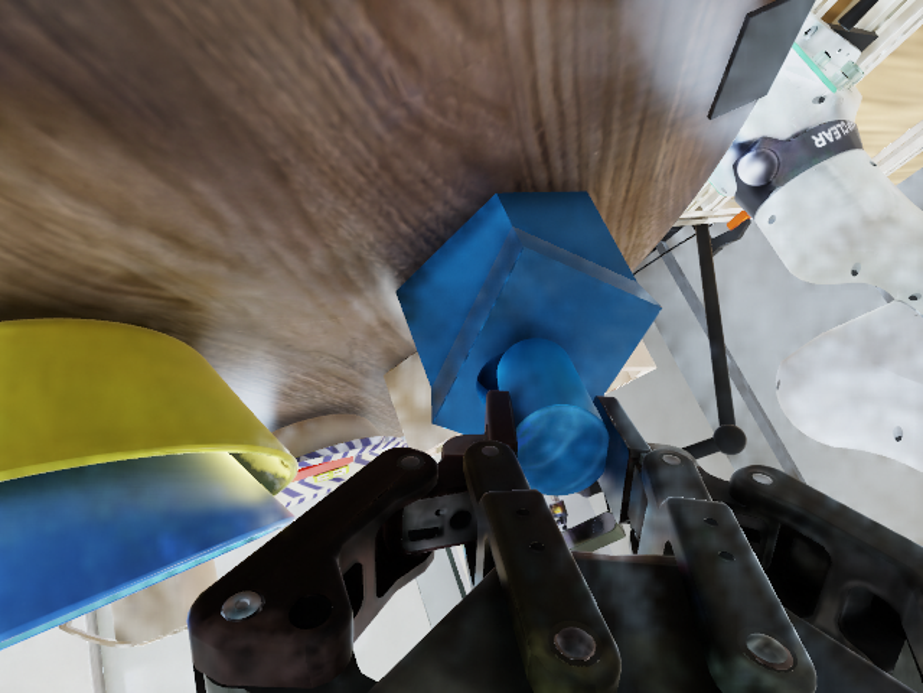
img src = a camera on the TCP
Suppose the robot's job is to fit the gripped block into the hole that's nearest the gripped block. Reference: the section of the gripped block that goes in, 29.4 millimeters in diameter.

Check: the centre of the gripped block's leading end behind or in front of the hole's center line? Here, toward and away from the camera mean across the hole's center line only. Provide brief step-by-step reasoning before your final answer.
Leading end at (534, 373), hole at (514, 384)
Gap along the axis ≈ 5.4 mm
Pushed straight in, it lands at (532, 366)
Its miss has a component of 11.7 px toward the viewer
Scale that way ≈ 2.11 px/mm
Offset = 11.7 / 2.11 = 5.5 mm
=> In front
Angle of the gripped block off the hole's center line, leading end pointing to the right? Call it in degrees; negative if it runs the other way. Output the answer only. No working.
1
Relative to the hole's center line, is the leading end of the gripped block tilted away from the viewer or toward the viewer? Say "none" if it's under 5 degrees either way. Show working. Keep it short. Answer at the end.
Leading end at (534, 373)
50 mm back along its center line: (554, 435)
If it were straight, that would be at (563, 456)
The difference has a component of 21.1 px toward the viewer
At about 2.58 px/mm, that's 21.1 / 2.58 = 8.2 mm
Its tail end leans asin(8.2 / 50) = 9° that way, so its leading end points away from the viewer
=> Away
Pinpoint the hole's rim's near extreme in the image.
(503, 352)
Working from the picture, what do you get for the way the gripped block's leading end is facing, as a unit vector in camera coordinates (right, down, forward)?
[0.01, -0.32, 0.95]
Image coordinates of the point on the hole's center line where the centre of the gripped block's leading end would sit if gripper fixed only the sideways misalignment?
(516, 391)
